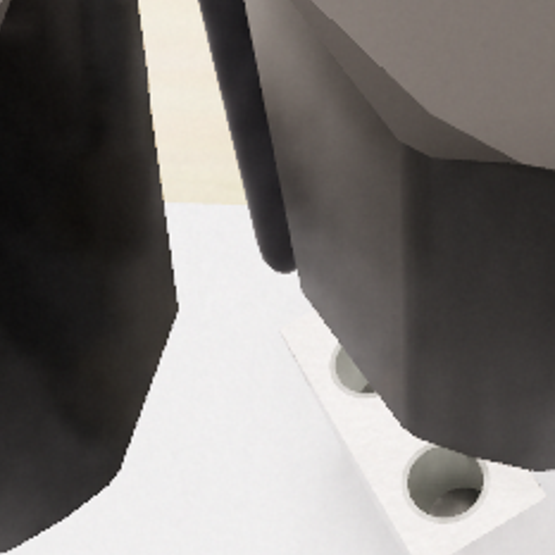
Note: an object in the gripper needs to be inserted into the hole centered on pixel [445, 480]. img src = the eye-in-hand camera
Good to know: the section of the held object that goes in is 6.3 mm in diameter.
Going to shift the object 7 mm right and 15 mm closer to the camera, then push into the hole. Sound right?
Not yet. Tilt the object's top 9° left and 3° farther from the camera, pivoting on its lower end. Then make that move, and guide it straight in.
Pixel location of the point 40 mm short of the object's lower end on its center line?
(241, 42)
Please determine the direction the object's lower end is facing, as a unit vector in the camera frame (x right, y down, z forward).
[0.16, 0.69, 0.70]
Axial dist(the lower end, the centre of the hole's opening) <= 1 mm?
no
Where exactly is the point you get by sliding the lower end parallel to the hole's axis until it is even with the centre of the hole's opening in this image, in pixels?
(360, 413)
